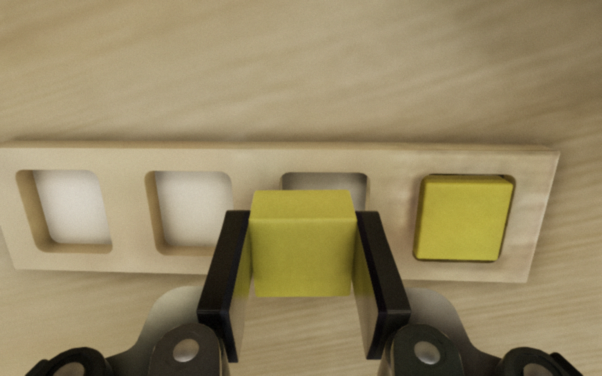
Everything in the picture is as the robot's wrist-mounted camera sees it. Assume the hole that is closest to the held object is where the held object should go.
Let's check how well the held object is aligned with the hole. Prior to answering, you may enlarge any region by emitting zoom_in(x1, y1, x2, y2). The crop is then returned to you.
zoom_in(190, 110, 430, 350)
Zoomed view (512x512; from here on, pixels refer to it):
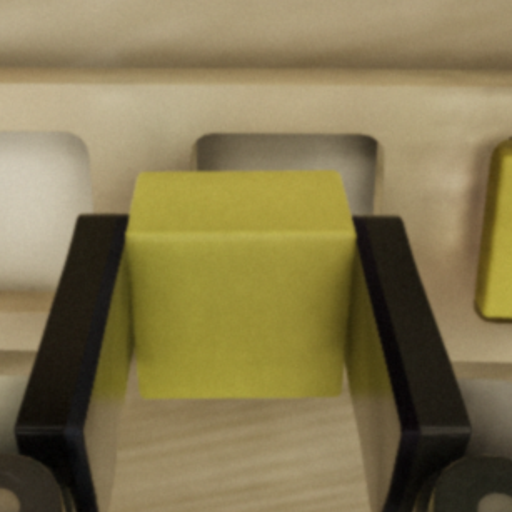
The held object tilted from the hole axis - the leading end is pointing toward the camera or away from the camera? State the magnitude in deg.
toward, 9.9°
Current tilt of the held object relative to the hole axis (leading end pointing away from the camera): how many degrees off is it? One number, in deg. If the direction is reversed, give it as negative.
-9.9
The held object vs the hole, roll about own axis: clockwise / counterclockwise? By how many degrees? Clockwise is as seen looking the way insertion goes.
clockwise, 0.5°
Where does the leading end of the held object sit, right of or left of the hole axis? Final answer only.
left
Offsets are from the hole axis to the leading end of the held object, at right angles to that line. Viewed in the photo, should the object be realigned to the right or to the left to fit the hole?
Right
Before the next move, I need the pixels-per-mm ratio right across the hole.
5.6
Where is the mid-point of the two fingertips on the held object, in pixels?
[239, 251]
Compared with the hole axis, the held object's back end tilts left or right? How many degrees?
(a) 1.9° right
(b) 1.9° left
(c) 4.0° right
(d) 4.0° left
c
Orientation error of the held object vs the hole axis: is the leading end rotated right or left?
left
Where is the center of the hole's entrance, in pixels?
[285, 230]
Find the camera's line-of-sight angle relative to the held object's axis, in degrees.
36.0°
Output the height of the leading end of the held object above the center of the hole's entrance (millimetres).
14 mm
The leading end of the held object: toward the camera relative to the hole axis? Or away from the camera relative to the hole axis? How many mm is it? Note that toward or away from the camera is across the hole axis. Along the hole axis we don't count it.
toward, 2 mm
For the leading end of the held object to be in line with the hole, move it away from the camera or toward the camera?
away
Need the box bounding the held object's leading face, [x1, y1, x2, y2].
[137, 167, 340, 323]
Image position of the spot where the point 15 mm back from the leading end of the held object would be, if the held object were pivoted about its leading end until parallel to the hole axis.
[233, 296]
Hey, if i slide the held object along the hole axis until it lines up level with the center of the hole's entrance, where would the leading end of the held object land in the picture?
[243, 216]
